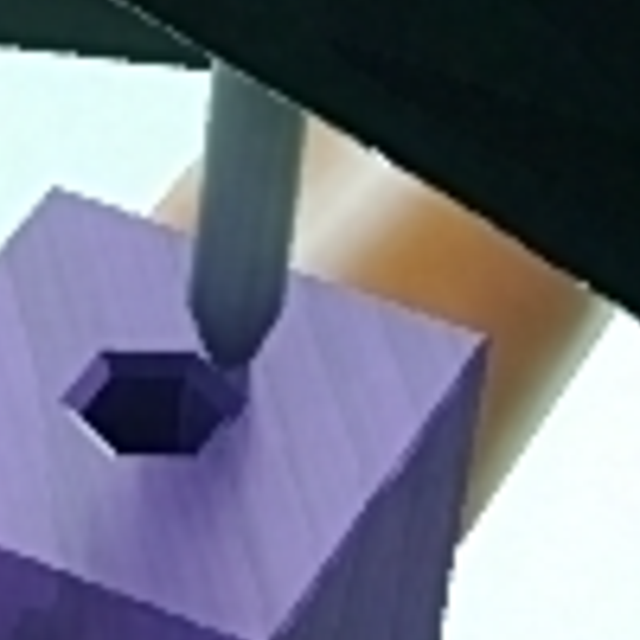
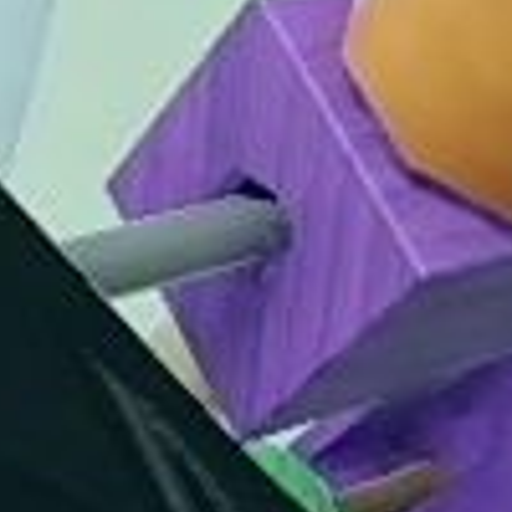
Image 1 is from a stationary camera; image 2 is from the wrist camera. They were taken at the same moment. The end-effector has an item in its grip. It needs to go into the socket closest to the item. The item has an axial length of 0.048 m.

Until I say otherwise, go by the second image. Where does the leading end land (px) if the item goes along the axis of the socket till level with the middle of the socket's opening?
(286, 217)
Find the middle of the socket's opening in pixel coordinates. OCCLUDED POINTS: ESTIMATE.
(244, 227)
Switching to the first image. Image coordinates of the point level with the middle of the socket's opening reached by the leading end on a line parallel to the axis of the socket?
(228, 365)
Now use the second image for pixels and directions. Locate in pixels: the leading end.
(281, 219)
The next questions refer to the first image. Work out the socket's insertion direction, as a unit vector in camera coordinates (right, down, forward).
[0.00, 0.75, 0.66]
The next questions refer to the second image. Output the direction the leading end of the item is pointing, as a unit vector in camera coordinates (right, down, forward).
[0.83, -0.19, 0.53]
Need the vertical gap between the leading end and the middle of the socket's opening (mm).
0.5 mm
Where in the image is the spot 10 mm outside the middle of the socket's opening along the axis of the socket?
(125, 256)
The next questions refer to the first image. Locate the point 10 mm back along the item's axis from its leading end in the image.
(250, 178)
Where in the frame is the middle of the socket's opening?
(153, 403)
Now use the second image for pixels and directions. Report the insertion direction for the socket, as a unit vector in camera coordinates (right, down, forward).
[0.83, -0.18, 0.53]
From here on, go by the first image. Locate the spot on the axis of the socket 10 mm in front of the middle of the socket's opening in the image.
(170, 223)
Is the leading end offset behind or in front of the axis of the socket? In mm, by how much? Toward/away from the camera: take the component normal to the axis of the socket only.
behind, 3.1 mm
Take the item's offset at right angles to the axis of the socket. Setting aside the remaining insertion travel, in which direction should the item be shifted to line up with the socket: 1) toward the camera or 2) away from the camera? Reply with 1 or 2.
1
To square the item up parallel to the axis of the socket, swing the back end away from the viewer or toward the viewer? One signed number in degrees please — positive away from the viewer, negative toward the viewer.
0
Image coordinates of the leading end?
(229, 356)
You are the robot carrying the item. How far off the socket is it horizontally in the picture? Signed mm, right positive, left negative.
+3.1 mm
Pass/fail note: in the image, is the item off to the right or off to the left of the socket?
Off to the right
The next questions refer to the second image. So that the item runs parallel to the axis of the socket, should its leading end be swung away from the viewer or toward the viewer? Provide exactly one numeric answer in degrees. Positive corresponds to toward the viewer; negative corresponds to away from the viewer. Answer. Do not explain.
0
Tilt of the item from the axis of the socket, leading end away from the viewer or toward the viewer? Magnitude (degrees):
0°
